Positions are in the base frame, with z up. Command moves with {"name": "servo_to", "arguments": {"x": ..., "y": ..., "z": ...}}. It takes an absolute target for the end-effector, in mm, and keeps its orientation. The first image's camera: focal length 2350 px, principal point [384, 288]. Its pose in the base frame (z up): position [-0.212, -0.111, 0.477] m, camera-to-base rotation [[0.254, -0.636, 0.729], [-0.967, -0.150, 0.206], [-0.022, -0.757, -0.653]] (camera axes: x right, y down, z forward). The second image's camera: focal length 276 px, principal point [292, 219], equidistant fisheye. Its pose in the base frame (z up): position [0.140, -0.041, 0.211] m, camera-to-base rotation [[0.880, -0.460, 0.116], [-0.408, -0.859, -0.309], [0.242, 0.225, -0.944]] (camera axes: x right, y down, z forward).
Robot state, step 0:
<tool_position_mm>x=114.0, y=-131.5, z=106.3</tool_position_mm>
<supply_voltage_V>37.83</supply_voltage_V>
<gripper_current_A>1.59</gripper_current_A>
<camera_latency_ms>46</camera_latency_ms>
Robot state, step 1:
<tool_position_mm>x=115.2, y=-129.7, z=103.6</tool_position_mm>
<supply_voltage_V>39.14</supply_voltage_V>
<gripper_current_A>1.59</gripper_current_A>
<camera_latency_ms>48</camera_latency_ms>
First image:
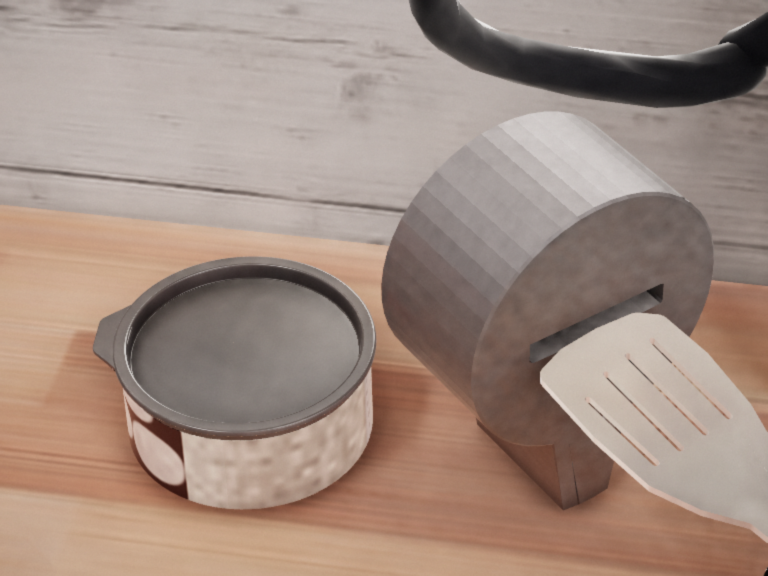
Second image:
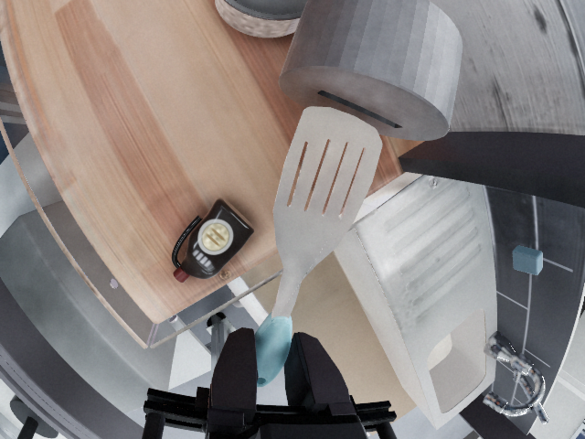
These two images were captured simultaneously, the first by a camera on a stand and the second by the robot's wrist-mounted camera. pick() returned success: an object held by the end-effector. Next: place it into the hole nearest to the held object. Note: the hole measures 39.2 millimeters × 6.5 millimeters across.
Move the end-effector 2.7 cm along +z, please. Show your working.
Now at x=115.2, y=-129.7, z=103.6
Move by x=0.0, y=0.0, z=27.0
x: 115.2 + 0.0 = 115.2
y: -129.7 + 0.0 = -129.7
z: 103.6 + 27.0 = 130.6
Answer: {"name": "servo_to", "arguments": {"x": 115.2, "y": -129.7, "z": 130.6}}
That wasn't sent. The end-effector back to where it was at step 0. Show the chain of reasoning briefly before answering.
Now at x=115.2, y=-129.7, z=103.6
Move by x=-1.2, y=-1.8, z=2.7
x: 115.2 - 1.2 = 114.0
y: -129.7 - 1.8 = -131.5
z: 103.6 + 2.7 = 106.3
Answer: {"name": "servo_to", "arguments": {"x": 114.0, "y": -131.5, "z": 106.3}}
